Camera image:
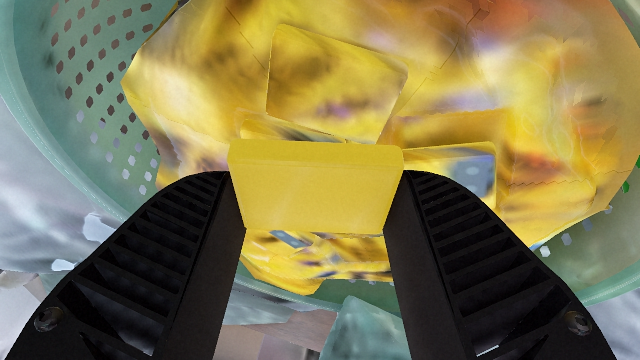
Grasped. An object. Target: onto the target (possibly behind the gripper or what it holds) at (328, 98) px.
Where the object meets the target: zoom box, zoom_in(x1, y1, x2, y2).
zoom_in(160, 0, 480, 320)
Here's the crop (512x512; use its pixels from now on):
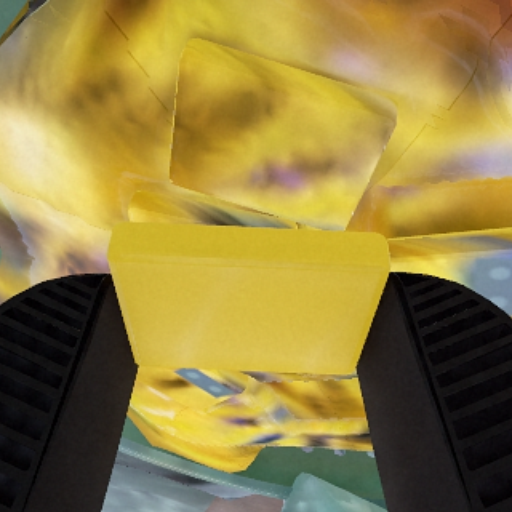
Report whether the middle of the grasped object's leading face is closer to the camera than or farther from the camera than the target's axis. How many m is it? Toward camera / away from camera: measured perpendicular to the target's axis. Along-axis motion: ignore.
0.0023 m farther
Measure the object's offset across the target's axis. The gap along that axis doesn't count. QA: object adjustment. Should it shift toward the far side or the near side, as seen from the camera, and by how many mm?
Near side, 2.3 mm
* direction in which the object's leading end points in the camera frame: [0.03, -0.80, 0.61]
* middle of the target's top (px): (269, 156)
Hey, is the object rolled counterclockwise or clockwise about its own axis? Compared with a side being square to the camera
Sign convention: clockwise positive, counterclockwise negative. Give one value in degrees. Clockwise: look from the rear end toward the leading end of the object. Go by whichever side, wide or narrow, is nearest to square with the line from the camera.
0
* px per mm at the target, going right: 5.2
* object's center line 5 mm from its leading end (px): (246, 314)
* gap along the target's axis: 0.0304 m
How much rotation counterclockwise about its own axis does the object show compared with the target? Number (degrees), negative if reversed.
9
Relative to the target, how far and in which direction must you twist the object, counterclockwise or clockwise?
Twist it 9° clockwise.
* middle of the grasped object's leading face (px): (248, 289)
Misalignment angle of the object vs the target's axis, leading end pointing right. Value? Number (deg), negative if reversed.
-11
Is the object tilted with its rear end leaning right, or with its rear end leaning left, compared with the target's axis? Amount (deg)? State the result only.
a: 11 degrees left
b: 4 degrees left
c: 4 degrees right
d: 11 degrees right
d
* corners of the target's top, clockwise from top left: (177, 52), (399, 121), (342, 238), (165, 185)
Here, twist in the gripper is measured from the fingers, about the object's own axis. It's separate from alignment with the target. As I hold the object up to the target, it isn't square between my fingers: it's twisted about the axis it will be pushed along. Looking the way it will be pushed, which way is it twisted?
Clockwise
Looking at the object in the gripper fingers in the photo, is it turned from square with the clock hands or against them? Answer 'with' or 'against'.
with
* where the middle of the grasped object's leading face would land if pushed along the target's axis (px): (282, 170)
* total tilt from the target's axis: 11 degrees
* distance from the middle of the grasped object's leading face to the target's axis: 0.0040 m
